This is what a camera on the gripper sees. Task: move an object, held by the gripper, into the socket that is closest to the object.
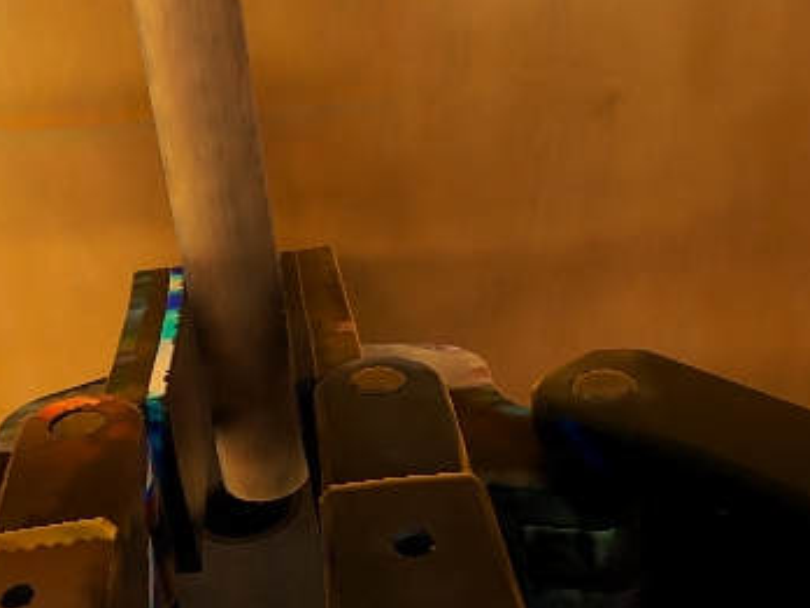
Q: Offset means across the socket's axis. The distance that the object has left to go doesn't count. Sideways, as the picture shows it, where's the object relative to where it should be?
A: Too far right
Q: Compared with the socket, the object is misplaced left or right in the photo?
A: Right
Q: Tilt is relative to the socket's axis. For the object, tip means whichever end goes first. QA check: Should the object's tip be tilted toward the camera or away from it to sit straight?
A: The tip should be tilted 2° away from the camera.
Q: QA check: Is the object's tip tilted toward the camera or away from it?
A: The tip is tilted 2° toward the camera.
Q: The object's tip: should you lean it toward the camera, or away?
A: away
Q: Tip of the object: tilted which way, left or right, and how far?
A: 4° to the left
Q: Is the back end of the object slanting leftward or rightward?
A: It slants rightward.
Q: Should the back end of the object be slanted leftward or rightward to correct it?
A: It should be slanted leftward.
